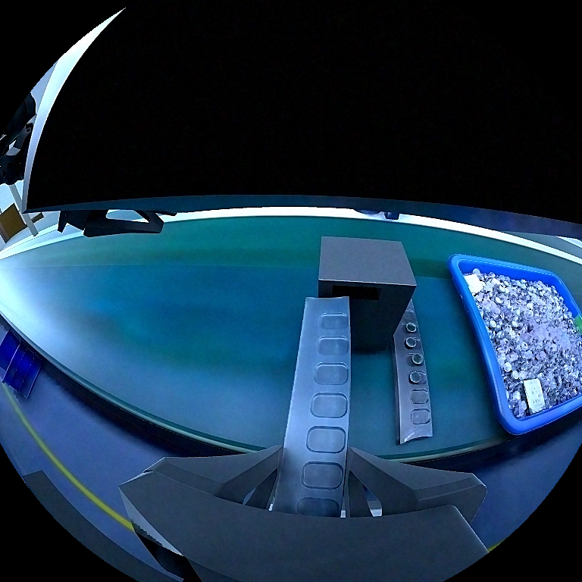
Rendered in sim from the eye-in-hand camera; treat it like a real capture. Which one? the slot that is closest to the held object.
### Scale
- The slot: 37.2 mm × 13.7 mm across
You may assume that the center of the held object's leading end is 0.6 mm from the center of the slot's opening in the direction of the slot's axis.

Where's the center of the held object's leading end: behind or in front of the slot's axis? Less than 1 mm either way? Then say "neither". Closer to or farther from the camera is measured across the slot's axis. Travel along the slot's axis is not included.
behind
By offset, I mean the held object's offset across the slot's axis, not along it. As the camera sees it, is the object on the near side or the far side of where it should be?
the far side
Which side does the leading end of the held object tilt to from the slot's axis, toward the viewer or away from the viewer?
away
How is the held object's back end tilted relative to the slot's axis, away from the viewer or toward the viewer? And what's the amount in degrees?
toward, 2°
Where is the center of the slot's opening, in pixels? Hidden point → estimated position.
(356, 292)
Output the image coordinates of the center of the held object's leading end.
(327, 300)
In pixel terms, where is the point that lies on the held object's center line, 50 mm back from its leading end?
(324, 356)
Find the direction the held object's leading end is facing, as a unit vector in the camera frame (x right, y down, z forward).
[0.14, -0.70, 0.70]
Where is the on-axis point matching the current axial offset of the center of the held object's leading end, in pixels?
(356, 293)
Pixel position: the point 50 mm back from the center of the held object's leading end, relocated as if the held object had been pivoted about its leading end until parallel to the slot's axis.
(324, 358)
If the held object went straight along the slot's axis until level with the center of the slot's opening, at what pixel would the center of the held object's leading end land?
(327, 300)
